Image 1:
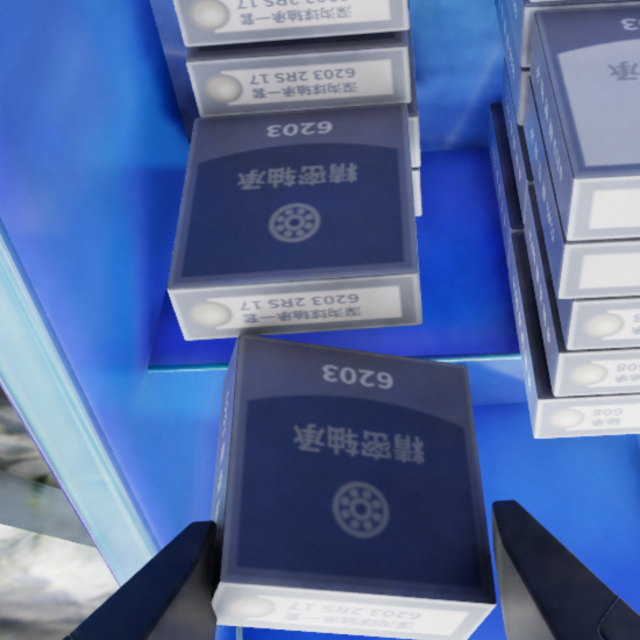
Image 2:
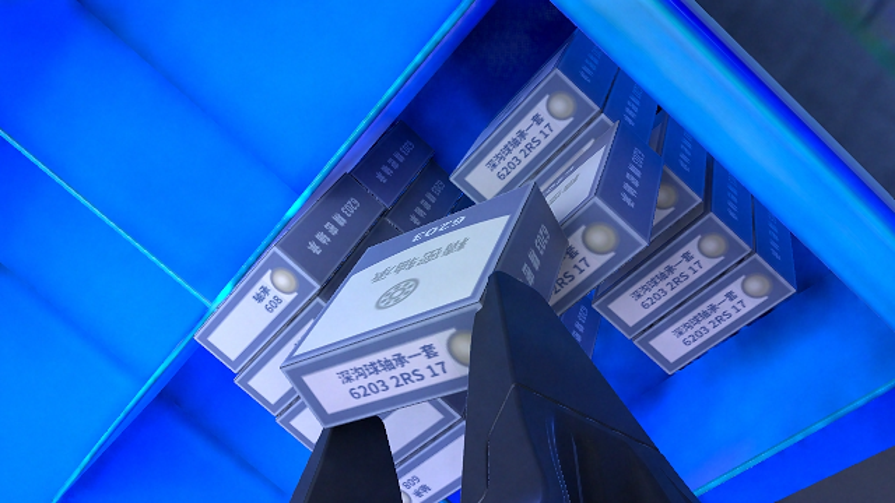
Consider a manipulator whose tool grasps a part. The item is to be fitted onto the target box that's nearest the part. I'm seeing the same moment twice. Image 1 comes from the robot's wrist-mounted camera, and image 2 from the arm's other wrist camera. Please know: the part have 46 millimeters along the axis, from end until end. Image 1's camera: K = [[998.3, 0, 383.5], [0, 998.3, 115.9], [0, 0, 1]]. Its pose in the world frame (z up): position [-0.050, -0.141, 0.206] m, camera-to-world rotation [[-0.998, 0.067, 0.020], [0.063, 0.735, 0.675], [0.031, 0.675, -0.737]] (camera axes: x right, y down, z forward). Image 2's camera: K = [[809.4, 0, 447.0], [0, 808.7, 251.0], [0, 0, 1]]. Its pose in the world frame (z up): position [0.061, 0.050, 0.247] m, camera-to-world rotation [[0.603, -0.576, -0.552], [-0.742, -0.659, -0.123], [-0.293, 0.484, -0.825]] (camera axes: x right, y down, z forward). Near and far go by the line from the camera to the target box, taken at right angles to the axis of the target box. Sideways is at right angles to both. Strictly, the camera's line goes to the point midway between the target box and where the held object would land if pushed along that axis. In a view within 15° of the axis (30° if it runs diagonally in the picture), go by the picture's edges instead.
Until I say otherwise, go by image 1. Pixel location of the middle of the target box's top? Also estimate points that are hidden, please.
[323, 200]
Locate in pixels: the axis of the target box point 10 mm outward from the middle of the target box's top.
[323, 234]
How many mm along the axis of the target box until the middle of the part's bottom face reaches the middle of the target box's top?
47.0 mm
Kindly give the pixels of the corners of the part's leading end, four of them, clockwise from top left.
[238, 331], [468, 363], [442, 408], [222, 380]
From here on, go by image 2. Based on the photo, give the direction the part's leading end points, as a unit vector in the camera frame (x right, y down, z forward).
[0.29, -0.50, 0.82]
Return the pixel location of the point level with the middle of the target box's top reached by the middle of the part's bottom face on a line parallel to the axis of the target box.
[512, 162]
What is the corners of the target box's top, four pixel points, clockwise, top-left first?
[555, 65], [603, 109], [489, 217], [446, 178]
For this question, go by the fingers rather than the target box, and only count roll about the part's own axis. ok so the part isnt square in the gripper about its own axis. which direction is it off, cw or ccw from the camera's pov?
cw
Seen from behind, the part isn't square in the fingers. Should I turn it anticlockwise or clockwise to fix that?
anticlockwise
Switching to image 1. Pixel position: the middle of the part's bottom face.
[345, 372]
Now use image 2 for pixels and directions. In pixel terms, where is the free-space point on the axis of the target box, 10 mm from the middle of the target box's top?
[511, 160]
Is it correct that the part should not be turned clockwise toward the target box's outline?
Yes
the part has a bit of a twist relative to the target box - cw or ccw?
cw
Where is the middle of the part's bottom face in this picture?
[464, 245]
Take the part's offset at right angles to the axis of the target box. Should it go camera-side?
Yes.
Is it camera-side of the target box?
No.
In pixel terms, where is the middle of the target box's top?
[520, 146]
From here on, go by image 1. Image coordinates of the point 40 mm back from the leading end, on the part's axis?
[349, 580]
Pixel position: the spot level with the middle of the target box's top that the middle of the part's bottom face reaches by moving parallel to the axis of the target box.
[345, 194]
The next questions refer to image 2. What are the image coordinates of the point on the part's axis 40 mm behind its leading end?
[404, 353]
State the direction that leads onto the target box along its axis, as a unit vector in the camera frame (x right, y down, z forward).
[0.29, -0.48, 0.82]
